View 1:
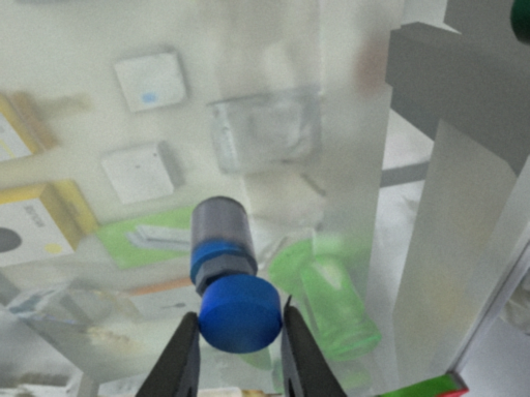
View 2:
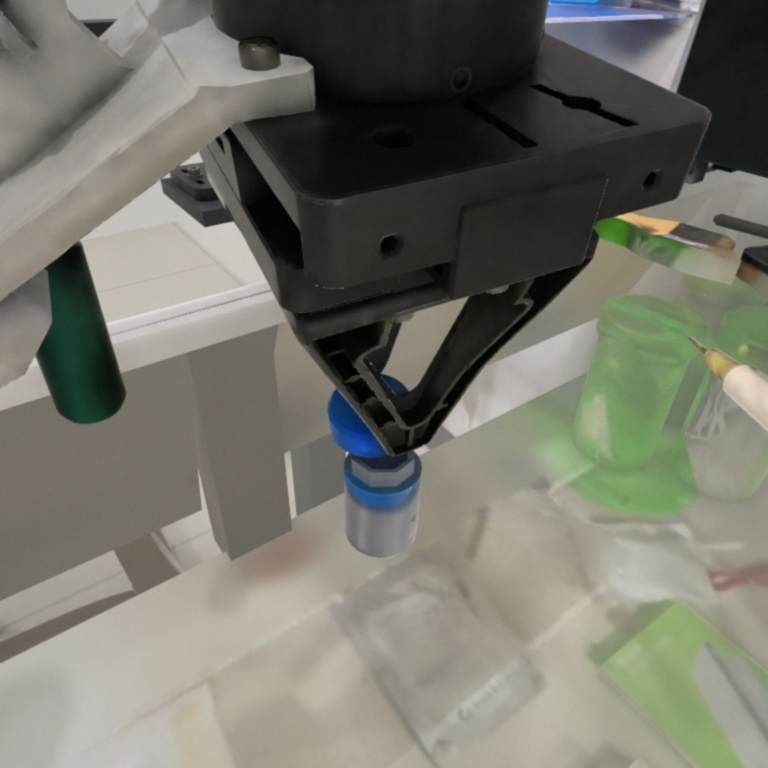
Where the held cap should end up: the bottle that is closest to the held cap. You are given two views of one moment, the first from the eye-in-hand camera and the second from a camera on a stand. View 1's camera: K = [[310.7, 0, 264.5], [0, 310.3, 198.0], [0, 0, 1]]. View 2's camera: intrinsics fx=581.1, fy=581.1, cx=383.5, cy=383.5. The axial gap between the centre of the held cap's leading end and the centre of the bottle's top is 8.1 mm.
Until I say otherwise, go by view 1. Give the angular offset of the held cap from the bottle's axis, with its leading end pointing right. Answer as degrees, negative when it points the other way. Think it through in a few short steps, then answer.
Leading end at [241, 303]
10 mm back along its center line: [240, 329]
If it were straight, that would be at [245, 332]
The difference has a component of 4.7 px left
At about 3.32 px/mm, that's 4.7 / 3.32 = 1.4 mm
Its rear end leans asin(1.4 / 10) = 8° that way, so its leading end points right
Answer: 8
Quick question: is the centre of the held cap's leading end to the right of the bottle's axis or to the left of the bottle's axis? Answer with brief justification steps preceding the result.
Leading end at [241, 303], bottle at [226, 288]
Gap along the axis ≈ 8.1 mm
Pushed straight on, it lands at [238, 283]
Its miss has a component of 12.9 px right
Scale that way ≈ 2.88 px/mm
Offset = 12.9 / 2.88 = 4.5 mm
Answer: Right
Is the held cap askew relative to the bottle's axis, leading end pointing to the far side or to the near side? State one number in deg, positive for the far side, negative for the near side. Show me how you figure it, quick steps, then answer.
If it were straight, the held cap would be seen about 57° from end-on
It's seen about 48° from end-on
Its rear end leans 57 - 48 = 9° to the near side, so its leading end points to the far side
Answer: 9
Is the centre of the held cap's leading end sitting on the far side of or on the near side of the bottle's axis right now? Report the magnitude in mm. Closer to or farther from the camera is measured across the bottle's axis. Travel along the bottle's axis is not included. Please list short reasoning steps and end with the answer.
View 1: leading end at [241, 303], bottle at [226, 288]
View 2: leading end at [372, 423], bottle at [382, 449]
Let g be the gap along the axis, d the offset away from view 1's camera, and s the offset to the right in view 1
s ≈ 4.5 mm
In view 1 it looks 5.5 mm out along the axis: 0.8 g + 0.59 d - 0.01 s = 5.5
In view 2 it looks -3.5 mm across the axis (right is positive): 0.87 d - 0.5 s = -3.5
Solving: g = 8.0 mm, d = -1.4 mm
Answer: Near side, 1.4 mm
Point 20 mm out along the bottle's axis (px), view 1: [231, 343]
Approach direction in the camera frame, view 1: [-0.18, -0.61, 0.77]
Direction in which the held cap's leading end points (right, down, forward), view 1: [-0.04, -0.50, 0.87]
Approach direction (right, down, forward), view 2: [-0.03, 0.80, 0.59]
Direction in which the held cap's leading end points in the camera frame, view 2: [0.03, 0.67, 0.74]
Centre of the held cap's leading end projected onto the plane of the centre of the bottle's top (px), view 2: [371, 442]
